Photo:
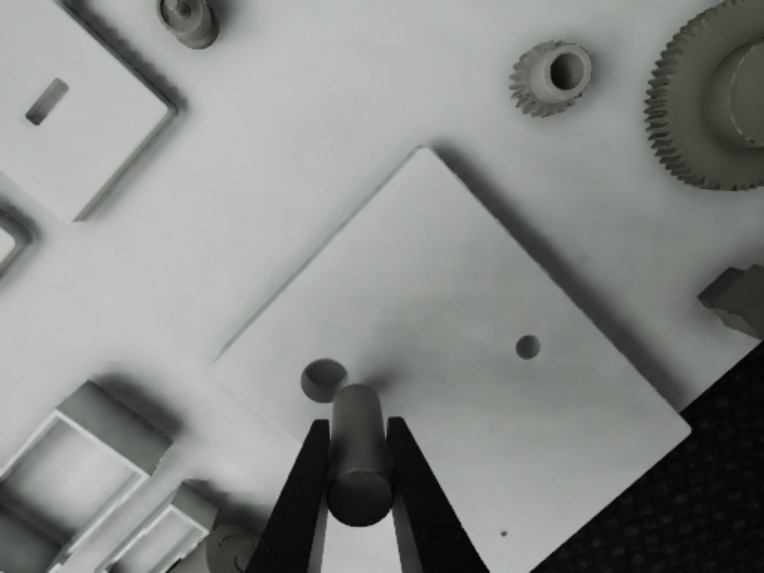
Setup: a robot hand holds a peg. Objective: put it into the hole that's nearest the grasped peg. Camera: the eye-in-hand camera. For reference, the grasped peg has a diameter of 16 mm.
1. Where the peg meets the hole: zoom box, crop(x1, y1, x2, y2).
crop(230, 310, 460, 540)
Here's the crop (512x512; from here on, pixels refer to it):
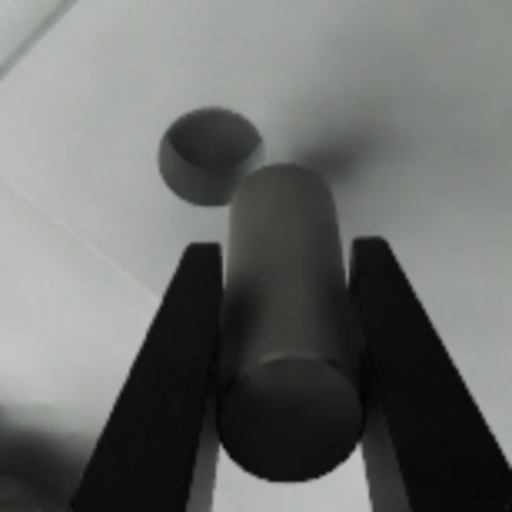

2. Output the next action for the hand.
Move the peg 11 mm to the left and 5 mm toward the viewer. Then push it straight in.

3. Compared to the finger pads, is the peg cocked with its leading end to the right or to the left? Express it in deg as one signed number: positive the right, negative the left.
0
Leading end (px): (282, 211)
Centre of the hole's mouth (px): (212, 158)
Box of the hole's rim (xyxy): [158, 108, 266, 206]
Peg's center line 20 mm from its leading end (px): (285, 279)
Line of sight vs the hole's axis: 25°
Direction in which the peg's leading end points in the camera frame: [-0.07, -0.21, 0.98]
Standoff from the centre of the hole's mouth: 9 mm
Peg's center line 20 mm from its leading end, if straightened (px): (287, 283)
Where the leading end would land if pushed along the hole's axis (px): (281, 185)
